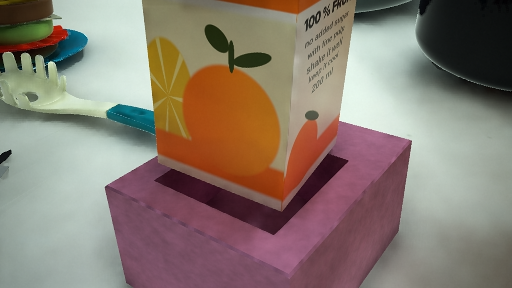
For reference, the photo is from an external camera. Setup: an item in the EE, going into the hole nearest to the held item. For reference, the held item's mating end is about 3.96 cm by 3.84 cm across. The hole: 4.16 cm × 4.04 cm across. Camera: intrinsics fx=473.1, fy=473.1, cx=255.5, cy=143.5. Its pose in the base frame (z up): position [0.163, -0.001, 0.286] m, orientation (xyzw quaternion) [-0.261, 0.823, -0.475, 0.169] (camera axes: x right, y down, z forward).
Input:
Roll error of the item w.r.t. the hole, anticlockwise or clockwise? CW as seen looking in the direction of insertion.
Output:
Anticlockwise
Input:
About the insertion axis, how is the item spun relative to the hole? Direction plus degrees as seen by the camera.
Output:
CCW 7°
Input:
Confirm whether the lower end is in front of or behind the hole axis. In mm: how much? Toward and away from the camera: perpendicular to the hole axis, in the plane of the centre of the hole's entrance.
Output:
Behind, 5.0 mm
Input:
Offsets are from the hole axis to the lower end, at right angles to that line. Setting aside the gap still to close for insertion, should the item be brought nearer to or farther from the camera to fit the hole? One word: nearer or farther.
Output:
nearer
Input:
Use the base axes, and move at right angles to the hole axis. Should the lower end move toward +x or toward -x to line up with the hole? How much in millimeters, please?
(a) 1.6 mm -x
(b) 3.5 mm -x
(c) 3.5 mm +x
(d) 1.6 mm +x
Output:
b
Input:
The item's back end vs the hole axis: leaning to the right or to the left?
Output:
Right
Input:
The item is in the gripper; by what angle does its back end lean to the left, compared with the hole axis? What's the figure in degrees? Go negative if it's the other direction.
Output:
-4
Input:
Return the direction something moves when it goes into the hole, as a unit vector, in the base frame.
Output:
[0.00, 0.00, -1.00]
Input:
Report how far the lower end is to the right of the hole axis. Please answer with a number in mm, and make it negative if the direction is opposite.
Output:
-0.5
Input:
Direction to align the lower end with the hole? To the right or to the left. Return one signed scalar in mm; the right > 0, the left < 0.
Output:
0.5
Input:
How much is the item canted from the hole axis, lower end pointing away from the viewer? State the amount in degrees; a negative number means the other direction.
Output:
3
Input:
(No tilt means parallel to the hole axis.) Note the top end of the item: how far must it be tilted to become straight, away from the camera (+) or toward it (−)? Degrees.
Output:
3°
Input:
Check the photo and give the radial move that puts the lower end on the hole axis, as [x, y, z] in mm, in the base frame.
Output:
[-3.5, 3.7, 0.0]
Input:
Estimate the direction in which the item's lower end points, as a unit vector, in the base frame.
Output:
[0.08, -0.01, -1.00]
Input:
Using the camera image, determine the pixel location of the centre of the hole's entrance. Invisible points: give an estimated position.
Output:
(253, 170)
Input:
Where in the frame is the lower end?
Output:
(251, 152)
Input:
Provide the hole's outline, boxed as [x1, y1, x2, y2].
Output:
[151, 125, 351, 235]
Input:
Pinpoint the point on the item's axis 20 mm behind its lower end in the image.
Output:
(253, 90)
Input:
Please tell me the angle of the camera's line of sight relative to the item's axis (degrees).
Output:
56 deg
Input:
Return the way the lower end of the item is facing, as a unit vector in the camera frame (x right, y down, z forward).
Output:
[-0.03, 0.84, 0.54]
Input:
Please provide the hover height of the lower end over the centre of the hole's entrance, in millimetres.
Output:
3.0 mm
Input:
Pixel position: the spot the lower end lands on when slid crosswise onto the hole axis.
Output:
(253, 161)
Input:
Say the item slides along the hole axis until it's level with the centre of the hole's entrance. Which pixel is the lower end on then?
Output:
(251, 161)
